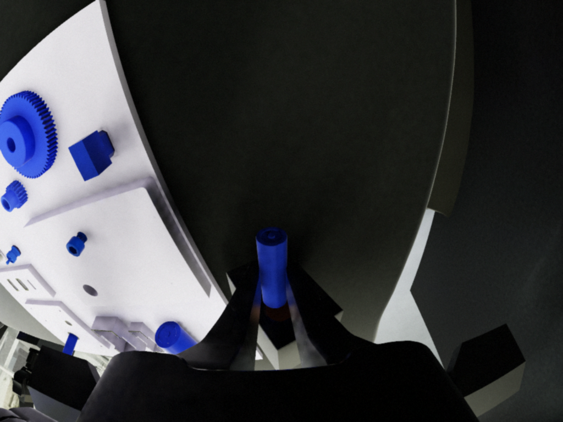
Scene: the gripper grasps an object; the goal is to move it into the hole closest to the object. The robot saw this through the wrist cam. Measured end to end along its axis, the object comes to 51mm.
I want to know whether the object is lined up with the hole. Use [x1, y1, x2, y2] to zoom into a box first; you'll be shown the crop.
[210, 230, 340, 360]
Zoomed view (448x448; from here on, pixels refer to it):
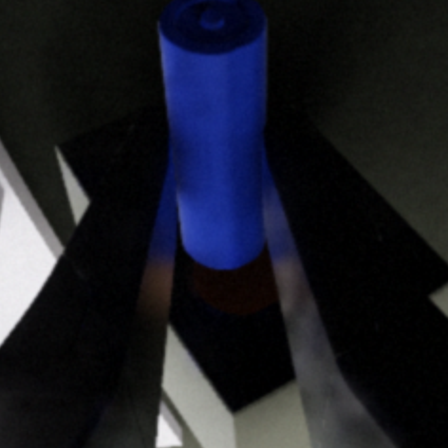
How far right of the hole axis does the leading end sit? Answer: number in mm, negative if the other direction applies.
-2.7
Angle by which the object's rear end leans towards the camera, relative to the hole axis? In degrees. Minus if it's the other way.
-1.2
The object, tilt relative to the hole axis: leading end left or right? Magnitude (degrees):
0.7 degrees left
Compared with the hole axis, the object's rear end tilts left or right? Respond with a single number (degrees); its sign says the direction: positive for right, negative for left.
0.7
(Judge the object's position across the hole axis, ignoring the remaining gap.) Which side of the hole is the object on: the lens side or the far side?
the far side
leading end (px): (224, 240)
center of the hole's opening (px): (241, 273)
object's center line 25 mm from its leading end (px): (219, 145)
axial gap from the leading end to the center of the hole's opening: 2.0 mm
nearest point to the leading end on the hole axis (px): (241, 267)
